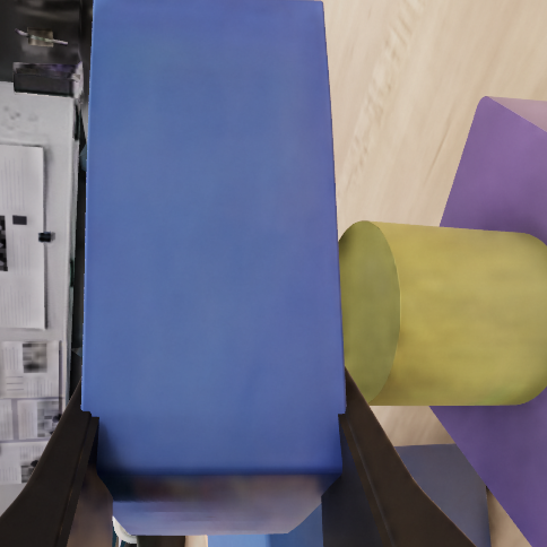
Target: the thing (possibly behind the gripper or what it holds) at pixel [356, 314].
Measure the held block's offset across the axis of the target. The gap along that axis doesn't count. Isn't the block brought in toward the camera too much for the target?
Yes
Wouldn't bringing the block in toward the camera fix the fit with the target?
No
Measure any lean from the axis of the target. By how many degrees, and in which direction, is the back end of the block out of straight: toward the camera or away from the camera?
13°, away from the camera
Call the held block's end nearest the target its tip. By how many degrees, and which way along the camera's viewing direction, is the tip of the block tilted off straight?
13° toward the camera
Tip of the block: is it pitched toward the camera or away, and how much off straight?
Toward, 13°
